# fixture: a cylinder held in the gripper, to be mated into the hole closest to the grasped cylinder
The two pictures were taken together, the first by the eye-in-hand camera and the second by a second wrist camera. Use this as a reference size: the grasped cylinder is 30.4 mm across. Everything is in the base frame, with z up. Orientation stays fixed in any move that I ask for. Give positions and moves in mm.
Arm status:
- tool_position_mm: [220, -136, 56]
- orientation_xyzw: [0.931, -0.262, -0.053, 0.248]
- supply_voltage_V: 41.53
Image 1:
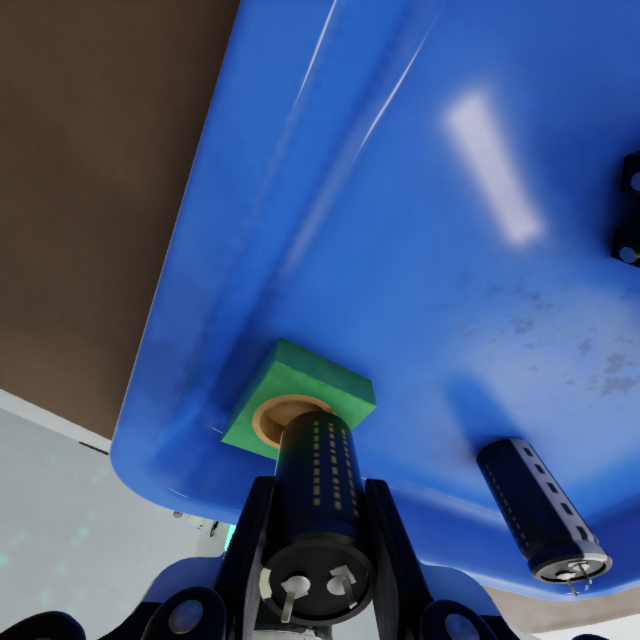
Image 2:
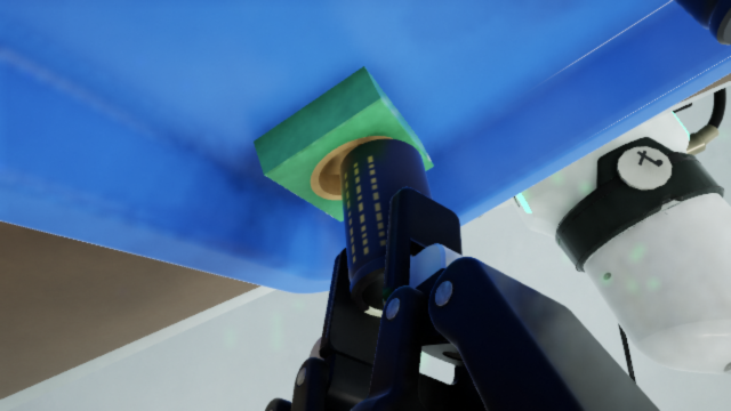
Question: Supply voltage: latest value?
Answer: 41.53 V
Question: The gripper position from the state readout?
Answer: [220, -136, 56]
